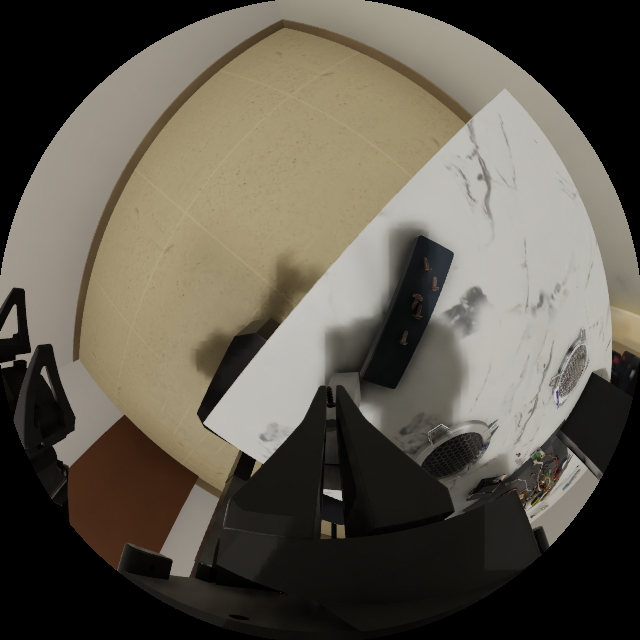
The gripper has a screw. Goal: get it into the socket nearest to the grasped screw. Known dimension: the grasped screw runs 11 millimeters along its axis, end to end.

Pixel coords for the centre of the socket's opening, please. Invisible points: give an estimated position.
[329, 425]
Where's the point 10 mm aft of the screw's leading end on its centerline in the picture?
[328, 388]
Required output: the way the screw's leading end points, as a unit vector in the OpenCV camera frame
[0.14, 0.99, -0.09]
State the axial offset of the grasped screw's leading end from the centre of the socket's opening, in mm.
18.7 mm
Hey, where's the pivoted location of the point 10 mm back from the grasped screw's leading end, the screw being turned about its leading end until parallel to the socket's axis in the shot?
[328, 391]
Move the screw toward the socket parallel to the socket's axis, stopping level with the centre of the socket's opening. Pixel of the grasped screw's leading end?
[335, 432]
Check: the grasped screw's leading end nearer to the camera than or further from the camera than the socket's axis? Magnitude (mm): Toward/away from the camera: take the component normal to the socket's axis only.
Nearer, 7.2 mm
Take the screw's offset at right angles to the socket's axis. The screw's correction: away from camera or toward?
Away from the camera.
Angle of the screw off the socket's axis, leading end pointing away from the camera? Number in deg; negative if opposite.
-20
